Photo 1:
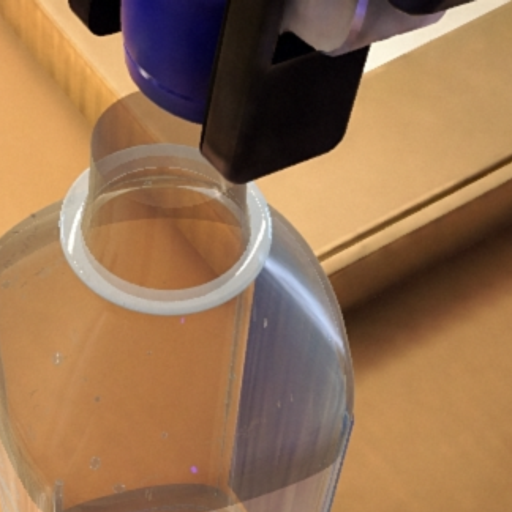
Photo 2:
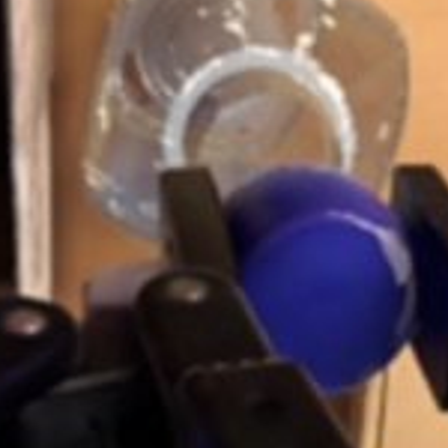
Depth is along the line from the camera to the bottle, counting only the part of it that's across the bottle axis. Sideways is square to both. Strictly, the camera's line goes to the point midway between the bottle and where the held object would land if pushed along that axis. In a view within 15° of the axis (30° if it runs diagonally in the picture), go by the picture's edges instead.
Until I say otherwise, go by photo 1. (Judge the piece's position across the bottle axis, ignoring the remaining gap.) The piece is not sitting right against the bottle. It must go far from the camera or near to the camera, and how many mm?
Near to the camera, by 9.8 mm.
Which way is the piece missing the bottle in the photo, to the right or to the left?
It's missing it to the right.
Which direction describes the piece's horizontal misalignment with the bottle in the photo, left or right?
Right
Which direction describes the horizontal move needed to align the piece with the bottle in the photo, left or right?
Left
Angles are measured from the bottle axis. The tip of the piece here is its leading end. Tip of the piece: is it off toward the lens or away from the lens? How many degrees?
Toward the lens, 6°
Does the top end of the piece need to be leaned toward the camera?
Yes
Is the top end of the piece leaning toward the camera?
No
